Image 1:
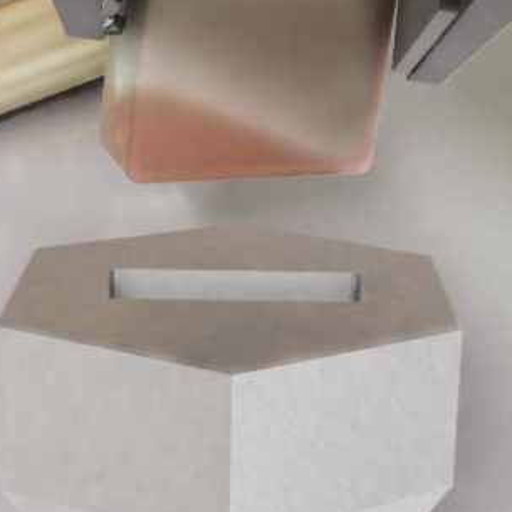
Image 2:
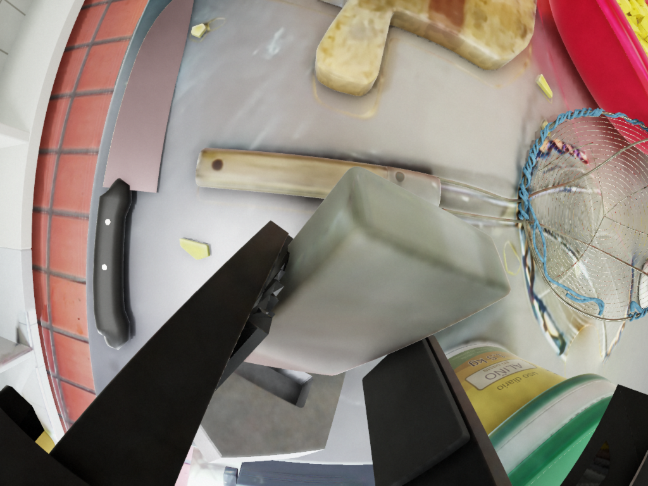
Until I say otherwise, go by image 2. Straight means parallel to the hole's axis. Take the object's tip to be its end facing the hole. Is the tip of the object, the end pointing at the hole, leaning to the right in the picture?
No
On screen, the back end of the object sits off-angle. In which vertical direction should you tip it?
Up
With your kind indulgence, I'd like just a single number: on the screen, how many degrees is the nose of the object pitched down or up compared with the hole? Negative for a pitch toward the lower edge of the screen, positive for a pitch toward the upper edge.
+10.0°
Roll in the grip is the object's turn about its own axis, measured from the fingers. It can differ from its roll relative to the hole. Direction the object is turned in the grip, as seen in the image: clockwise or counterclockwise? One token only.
counterclockwise
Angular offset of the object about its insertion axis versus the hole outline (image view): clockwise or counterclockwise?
counterclockwise
